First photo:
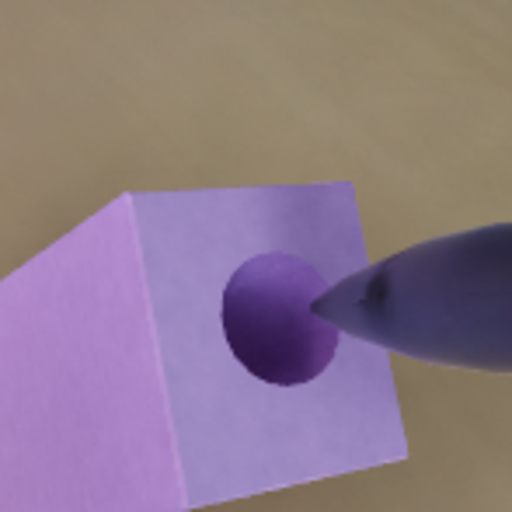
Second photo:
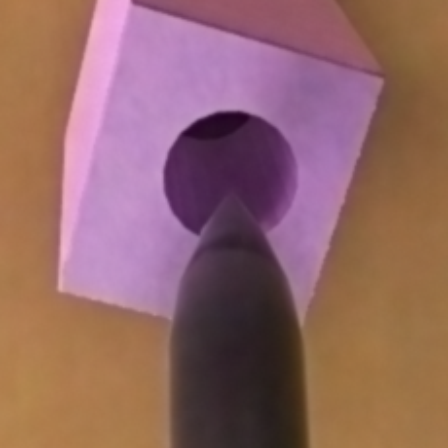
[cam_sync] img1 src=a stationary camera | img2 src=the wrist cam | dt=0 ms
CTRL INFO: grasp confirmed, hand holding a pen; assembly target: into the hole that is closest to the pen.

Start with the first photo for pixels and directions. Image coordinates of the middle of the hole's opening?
(282, 318)

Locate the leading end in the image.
(317, 307)

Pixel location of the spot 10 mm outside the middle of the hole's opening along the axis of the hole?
(346, 293)

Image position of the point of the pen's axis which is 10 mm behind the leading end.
(391, 303)

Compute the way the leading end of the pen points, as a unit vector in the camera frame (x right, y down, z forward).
[-0.58, 0.04, 0.81]

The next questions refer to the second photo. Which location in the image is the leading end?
(231, 203)

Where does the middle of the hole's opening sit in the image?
(230, 179)

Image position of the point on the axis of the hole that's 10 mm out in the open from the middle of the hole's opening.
(240, 216)

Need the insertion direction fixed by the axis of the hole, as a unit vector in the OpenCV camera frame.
[-0.12, -0.51, 0.85]

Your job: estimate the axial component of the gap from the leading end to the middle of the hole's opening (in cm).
0.62

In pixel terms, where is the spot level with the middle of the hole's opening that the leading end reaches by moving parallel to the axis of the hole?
(225, 180)

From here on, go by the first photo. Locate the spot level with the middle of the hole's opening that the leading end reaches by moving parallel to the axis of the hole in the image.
(279, 321)

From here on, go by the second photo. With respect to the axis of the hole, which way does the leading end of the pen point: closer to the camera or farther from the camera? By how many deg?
8 deg closer

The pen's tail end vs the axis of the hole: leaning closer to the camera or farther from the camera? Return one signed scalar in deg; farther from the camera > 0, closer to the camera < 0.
8

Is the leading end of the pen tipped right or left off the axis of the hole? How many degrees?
6 deg right

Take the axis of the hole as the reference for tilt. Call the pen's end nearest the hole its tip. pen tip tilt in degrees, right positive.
6
